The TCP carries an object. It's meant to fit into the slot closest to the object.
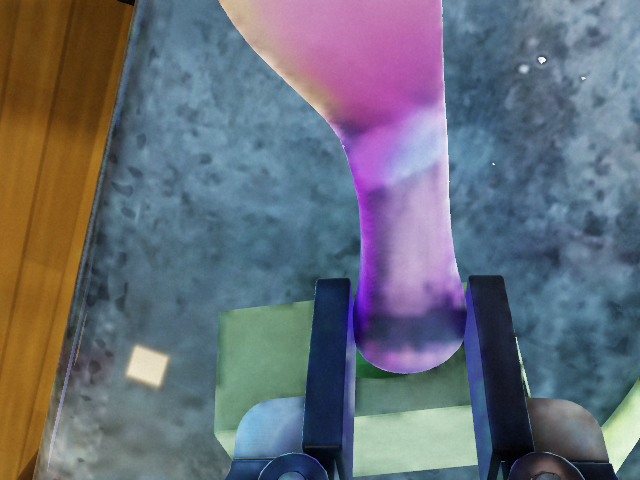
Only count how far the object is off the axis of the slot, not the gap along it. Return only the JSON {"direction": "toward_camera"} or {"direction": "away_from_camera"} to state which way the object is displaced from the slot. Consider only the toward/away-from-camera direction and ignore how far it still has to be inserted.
{"direction": "toward_camera"}
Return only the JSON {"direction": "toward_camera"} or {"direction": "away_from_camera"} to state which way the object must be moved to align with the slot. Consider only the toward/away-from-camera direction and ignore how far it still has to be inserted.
{"direction": "away_from_camera"}
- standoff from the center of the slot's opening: 5.5 mm
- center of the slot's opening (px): (389, 352)
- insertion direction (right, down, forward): [0.13, 0.58, 0.80]
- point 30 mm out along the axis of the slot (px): (381, 286)
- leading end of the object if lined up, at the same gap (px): (387, 341)
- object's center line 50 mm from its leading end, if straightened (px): (406, 227)
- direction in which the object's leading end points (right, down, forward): [0.14, 0.48, 0.87]
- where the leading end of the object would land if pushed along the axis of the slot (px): (414, 367)
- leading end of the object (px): (413, 357)
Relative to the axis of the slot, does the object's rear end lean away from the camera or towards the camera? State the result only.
towards
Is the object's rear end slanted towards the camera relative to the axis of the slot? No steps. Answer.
yes
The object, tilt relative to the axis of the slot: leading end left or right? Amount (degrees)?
right, 0.8°
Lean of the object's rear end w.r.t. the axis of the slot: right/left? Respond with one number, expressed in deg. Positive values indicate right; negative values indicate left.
-0.8
